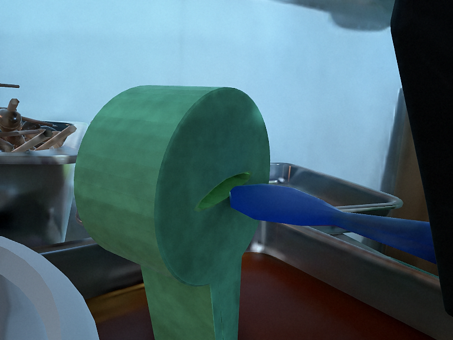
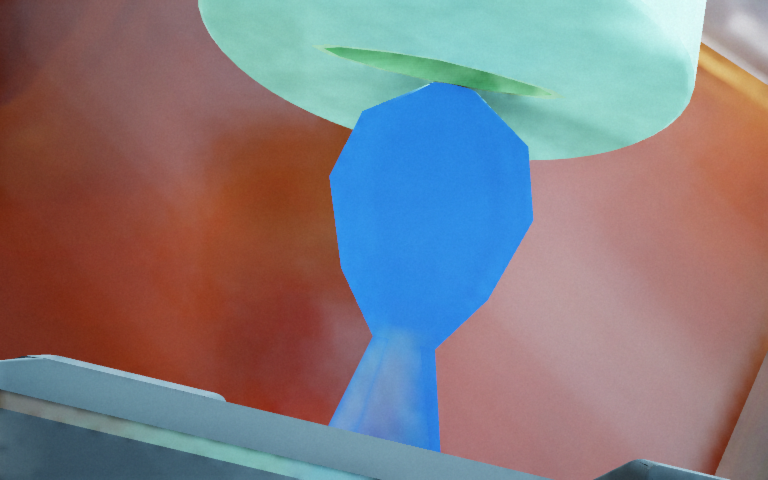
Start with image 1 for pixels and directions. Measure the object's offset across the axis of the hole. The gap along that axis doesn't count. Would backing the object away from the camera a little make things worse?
Yes
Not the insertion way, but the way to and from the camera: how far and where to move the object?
3.6 mm closer to the camera
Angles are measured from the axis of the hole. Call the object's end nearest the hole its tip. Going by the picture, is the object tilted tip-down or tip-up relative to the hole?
tip-up
